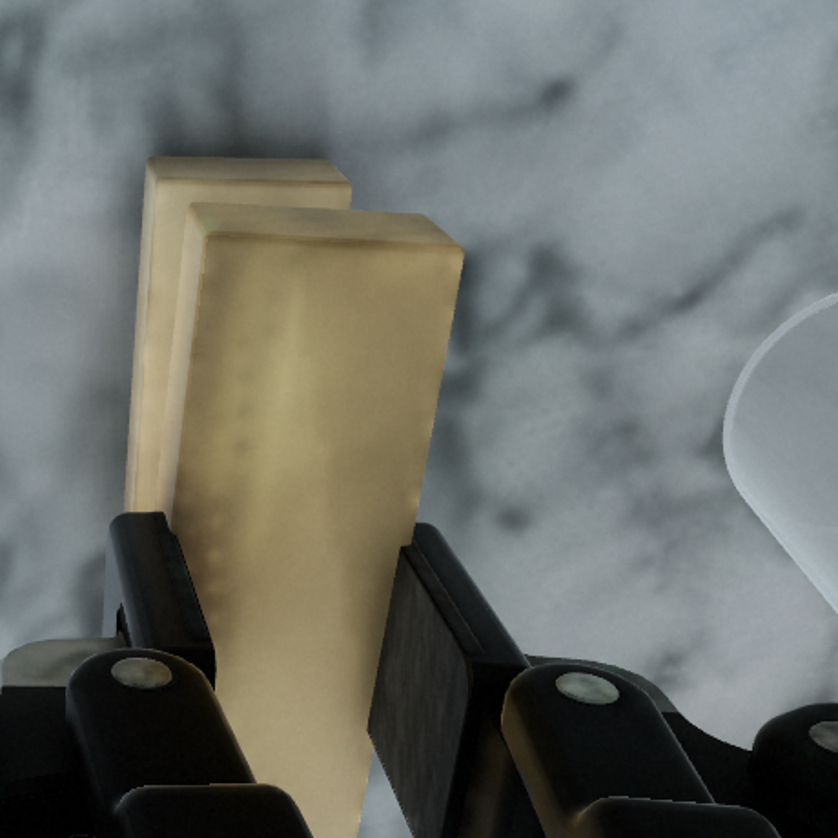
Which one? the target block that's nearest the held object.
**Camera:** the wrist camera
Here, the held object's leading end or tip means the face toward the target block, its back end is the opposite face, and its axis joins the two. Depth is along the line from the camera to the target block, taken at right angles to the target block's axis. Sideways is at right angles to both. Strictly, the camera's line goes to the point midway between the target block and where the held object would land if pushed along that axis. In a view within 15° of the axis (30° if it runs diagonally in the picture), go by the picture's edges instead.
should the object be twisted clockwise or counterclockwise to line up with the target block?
counterclockwise

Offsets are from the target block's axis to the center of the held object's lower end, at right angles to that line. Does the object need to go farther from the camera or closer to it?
Farther from the camera, by 5.8 mm.

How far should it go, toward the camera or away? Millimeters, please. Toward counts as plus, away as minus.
-5.8 mm

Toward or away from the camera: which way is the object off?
Toward the camera
